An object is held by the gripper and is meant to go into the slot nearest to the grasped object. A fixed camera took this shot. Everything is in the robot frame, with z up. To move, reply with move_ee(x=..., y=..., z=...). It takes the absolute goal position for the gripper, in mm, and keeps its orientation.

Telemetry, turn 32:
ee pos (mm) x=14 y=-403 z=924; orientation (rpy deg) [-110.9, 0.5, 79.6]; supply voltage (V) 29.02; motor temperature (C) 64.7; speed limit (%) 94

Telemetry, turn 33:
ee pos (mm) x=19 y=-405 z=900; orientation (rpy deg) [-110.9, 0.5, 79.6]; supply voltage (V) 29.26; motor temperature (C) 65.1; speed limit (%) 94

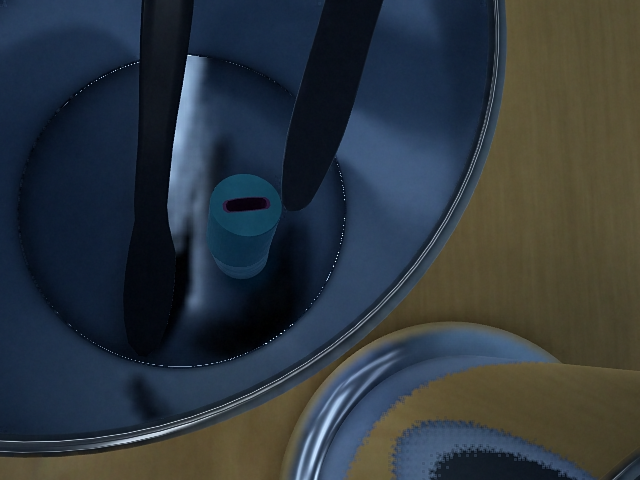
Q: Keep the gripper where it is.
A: move_ee(x=19, y=-405, z=900)
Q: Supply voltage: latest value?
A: 29.26 V
